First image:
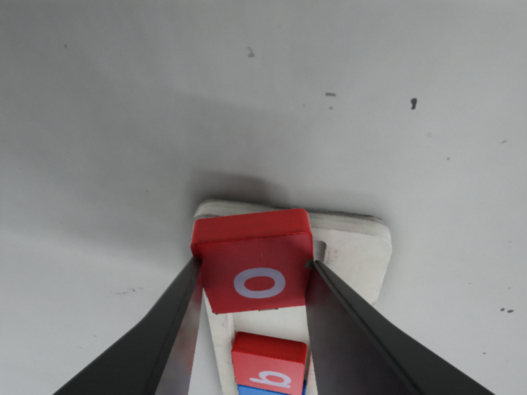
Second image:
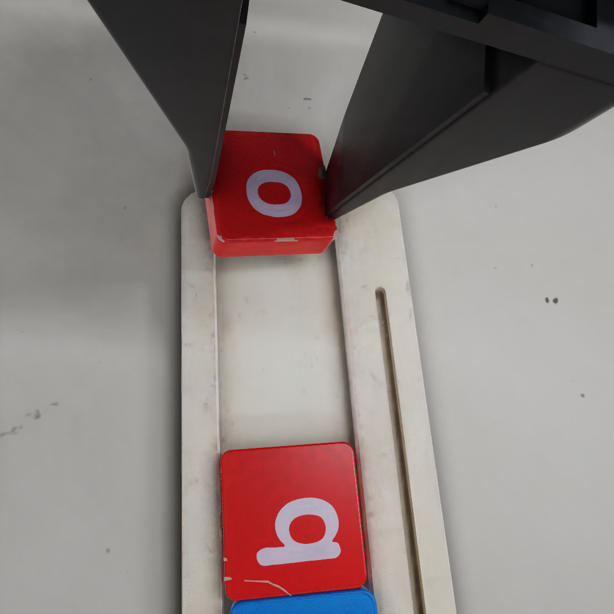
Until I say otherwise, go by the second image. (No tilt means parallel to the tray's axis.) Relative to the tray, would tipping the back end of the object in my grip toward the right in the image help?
No
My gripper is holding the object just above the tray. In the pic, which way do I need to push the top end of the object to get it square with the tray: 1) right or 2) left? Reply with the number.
2
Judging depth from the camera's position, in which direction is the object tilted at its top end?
Away from the camera's position
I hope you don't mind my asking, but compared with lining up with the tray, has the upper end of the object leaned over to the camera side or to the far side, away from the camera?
Far side
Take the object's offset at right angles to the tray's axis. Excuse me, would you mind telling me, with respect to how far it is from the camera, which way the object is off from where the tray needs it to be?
Too far from the camera
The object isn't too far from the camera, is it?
Yes, it is.
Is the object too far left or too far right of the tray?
left
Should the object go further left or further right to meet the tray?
right
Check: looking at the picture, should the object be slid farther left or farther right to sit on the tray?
Farther right
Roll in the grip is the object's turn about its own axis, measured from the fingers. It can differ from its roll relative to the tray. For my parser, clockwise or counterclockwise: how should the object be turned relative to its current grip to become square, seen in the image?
clockwise
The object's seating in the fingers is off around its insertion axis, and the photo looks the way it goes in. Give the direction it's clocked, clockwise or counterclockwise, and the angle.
counterclockwise, 12°
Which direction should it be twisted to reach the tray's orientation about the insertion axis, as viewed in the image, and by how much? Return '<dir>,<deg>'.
clockwise,6
